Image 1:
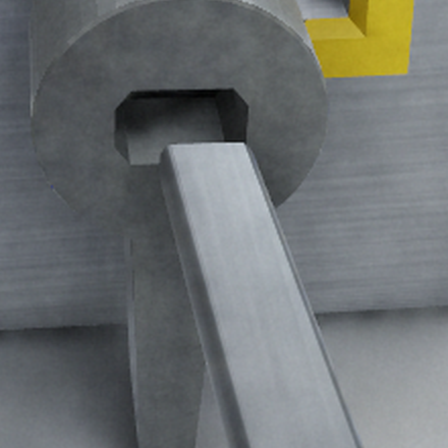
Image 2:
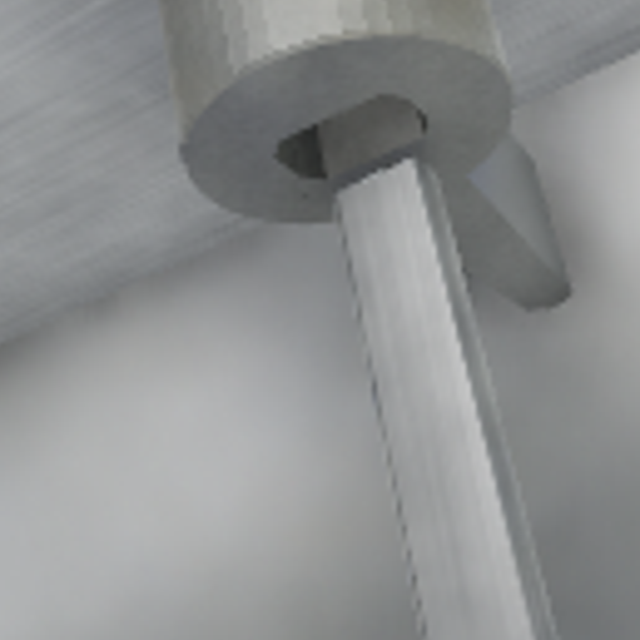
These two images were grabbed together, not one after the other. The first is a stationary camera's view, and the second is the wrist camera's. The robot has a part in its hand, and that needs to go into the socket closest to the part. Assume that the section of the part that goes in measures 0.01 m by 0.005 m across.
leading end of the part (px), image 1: (204, 158)
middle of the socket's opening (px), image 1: (181, 126)
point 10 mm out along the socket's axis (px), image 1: (191, 179)
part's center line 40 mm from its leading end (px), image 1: (279, 398)
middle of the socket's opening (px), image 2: (352, 138)
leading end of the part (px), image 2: (382, 179)
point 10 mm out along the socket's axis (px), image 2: (372, 226)
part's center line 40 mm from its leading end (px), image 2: (474, 577)
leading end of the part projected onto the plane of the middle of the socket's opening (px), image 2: (371, 133)
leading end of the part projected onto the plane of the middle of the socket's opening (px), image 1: (198, 130)
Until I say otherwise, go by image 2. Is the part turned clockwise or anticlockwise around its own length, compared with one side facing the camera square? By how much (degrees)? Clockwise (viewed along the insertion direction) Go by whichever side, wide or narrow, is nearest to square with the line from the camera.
anticlockwise, 20°
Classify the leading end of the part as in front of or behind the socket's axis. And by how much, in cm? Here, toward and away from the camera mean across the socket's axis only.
in front, 0.02 cm
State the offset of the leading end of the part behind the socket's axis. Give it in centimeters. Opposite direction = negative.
-0.02
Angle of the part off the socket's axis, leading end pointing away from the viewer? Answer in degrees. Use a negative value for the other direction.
6
